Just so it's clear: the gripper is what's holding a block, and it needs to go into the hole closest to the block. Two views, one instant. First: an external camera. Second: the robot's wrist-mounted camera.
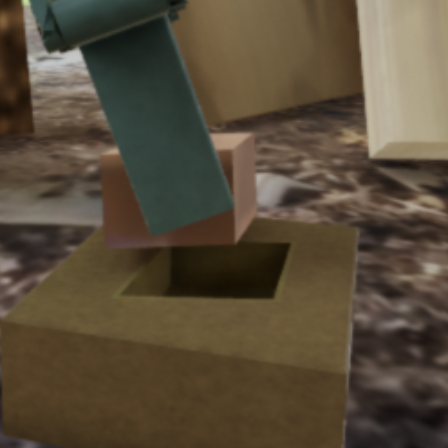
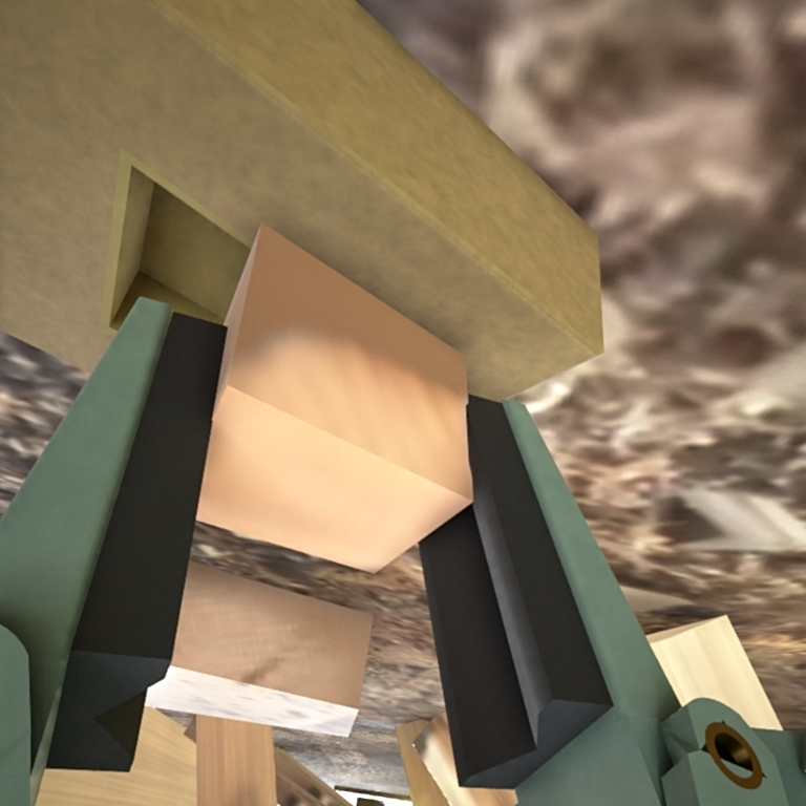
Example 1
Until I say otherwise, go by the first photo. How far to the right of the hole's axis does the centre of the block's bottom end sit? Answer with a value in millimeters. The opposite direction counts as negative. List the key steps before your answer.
Leading end at x=186, y=229, hole at x=212, y=267
Gap along the axis ≈ 4.6 mm
Pushed straight in, it lands at x=186, y=244
Its miss has a component of 26.3 px left
Scale that way ≈ 3.51 px/mm
Offset = 26.3 / 3.51 = 7.5 mm
Final answer: -7.5
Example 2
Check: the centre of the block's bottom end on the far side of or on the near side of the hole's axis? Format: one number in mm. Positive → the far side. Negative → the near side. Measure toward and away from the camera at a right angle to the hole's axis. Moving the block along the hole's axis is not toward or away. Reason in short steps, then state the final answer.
The first photo: leading end at x=186, y=229, hole at x=212, y=267
The second photo: leading end at x=333, y=359, hole at x=232, y=323
Let g be the gap along the axis, d the offset away from the first photo's camera, and s the offset to the right in the first photo
s ≈ -7.5 mm
In the first photo it looks 10.6 mm out along the axis: 0.92 g + 0.39 d + 0.01 s = 10.6
In the second photo it looks 16.9 mm across the axis (right is positive): 1.0 d - 0.05 s = 16.9
Solving: g = 4.6 mm, d = 16.5 mm
Final answer: 16.5
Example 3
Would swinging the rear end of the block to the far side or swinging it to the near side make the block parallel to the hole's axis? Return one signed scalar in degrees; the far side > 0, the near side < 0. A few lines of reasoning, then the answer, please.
If it were straight, the block would be seen about 70° from end-on
It's seen about 76° from end-on
Its rear end leans 76 - 70 = 6° to the far side, so its leading end points to the near side
Final answer: -6
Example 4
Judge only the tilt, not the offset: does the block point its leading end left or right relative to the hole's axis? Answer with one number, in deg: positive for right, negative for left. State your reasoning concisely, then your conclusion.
Leading end at x=186, y=229
10 mm back along its center line: x=185, y=196
If it were straight, that would be at x=187, y=196
The difference has a component of 2.0 px left
At about 3.41 px/mm, that's 2.0 / 3.41 = 0.6 mm
Its rear end leans asin(0.6 / 10) = 3° that way, so its leading end points right
Final answer: 3
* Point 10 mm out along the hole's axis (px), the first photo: x=213, y=232
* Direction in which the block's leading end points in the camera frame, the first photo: [0.04, 1.00, 0.08]
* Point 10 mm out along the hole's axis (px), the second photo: x=215, y=370
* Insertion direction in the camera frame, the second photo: [0.13, -0.82, 0.56]
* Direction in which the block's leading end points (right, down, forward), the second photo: [0.01, -0.82, 0.57]
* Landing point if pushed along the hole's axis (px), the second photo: x=338, y=338
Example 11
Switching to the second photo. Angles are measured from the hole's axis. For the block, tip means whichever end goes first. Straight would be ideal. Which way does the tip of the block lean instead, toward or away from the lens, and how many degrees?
Away from the lens, 2°
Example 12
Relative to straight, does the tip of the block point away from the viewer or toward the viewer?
away
